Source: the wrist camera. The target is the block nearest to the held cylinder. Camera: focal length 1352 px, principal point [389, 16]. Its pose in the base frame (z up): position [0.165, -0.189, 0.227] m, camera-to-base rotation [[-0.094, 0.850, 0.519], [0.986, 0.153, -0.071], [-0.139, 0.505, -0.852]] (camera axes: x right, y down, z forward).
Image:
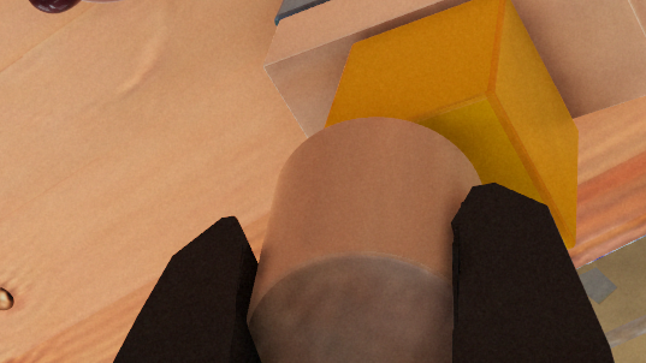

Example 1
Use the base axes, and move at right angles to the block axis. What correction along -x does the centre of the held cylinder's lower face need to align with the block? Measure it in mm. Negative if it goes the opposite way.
-3.1
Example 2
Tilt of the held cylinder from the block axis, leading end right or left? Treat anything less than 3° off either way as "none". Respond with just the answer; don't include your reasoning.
left
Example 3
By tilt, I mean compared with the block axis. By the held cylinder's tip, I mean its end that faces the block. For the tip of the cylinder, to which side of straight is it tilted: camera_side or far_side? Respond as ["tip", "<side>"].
["tip", "far_side"]
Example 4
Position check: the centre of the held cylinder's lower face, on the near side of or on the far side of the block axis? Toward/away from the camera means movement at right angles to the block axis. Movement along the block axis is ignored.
near side
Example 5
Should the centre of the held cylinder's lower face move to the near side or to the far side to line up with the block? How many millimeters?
far side, 2.6 mm
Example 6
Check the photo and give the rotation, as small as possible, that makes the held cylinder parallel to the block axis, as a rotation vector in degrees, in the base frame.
[5, 4, 0]
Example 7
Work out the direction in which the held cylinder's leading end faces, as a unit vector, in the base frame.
[0.07, -0.08, -0.99]
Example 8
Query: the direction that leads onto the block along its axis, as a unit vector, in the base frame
[0.00, 0.00, -1.00]
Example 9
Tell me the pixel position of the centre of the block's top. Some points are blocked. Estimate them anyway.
[445, 201]
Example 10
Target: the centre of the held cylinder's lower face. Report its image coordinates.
[379, 205]
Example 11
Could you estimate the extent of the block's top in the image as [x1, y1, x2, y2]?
[311, 90, 578, 300]
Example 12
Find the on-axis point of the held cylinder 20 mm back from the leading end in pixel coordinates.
[371, 298]
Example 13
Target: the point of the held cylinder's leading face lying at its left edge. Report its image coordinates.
[274, 188]
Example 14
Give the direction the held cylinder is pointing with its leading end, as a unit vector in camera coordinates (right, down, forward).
[0.05, -0.46, 0.89]
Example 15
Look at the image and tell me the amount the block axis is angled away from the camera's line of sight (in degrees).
38.7°
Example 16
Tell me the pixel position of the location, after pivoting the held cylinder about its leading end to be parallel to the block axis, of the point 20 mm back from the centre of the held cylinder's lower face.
[356, 304]
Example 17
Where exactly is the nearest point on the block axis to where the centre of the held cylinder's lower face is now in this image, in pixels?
[440, 232]
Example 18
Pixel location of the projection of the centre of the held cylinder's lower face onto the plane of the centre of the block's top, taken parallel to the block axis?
[387, 174]
